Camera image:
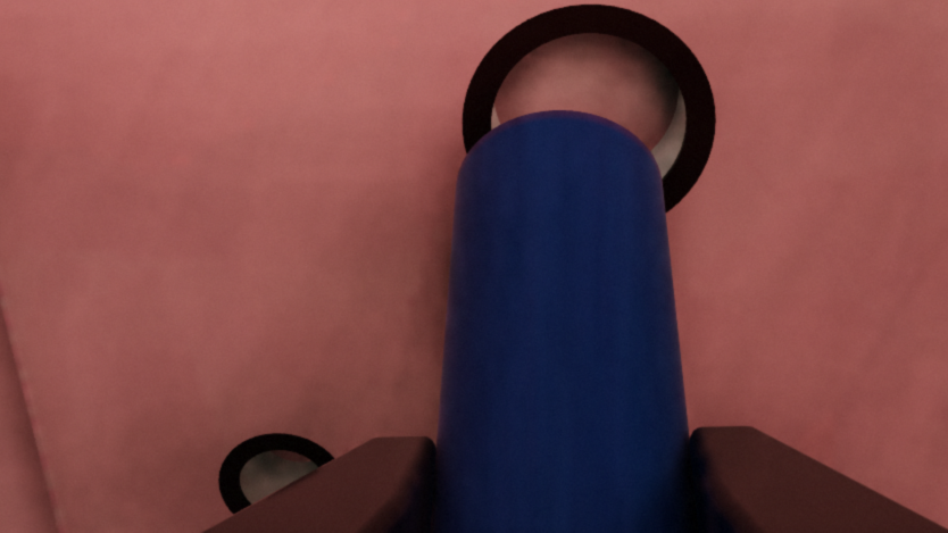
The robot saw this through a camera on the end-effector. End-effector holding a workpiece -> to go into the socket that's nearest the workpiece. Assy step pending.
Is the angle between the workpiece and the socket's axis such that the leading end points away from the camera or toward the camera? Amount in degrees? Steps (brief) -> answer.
If it were straight, the workpiece would be seen about 25° from end-on
It's seen about 39° from end-on
Its tail end leans 39 - 25 = 14° away from the camera, so its leading end points toward the camera
Final answer: Toward, 14 deg
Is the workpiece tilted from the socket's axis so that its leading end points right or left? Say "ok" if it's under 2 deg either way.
ok
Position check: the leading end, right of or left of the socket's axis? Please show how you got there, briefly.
Leading end at (559, 189), socket at (588, 126)
Gap along the axis ≈ 12.6 mm
Pushed straight in, it lands at (557, 128)
Its miss has a component of 31.5 px left
Scale that way ≈ 11.41 px/mm
Offset = 31.5 / 11.41 = 2.8 mm
Final answer: Left
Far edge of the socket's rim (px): (593, 214)
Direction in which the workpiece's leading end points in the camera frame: [0.00, -0.64, 0.77]
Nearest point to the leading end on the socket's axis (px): (593, 187)
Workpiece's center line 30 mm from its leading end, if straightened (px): (565, 404)
